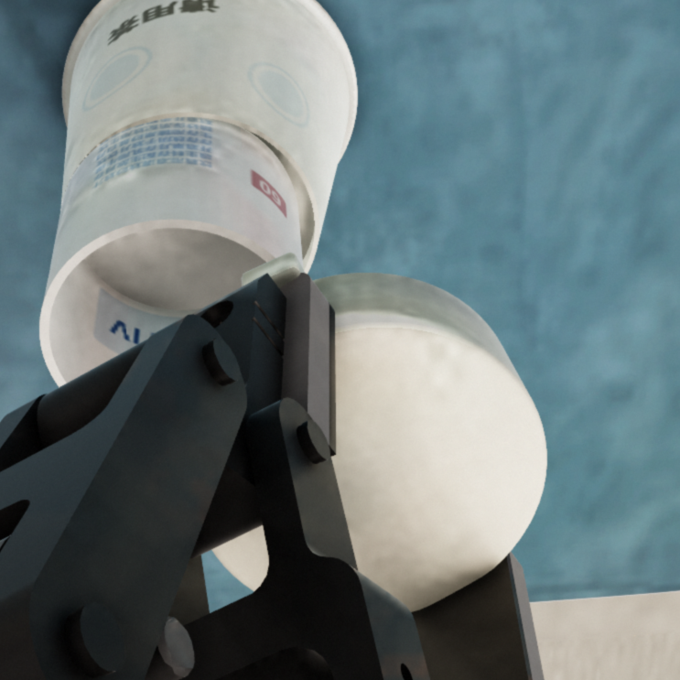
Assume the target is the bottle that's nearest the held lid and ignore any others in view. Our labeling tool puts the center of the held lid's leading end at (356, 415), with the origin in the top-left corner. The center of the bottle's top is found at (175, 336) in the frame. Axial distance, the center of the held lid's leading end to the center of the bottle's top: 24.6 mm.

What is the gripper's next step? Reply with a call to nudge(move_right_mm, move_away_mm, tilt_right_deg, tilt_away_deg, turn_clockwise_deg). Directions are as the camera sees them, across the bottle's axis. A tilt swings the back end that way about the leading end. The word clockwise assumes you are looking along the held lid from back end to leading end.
nudge(-30.5, -0.7, -2, 5, 0)
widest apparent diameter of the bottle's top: 270 px
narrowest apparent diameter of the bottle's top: 223 px
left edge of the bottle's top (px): (39, 343)
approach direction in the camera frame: [-0.05, -0.52, 0.85]
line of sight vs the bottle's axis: 34.3°
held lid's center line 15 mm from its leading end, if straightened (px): (365, 475)
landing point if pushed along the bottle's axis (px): (344, 332)
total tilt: 5.3°
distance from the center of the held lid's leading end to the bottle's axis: 31 mm
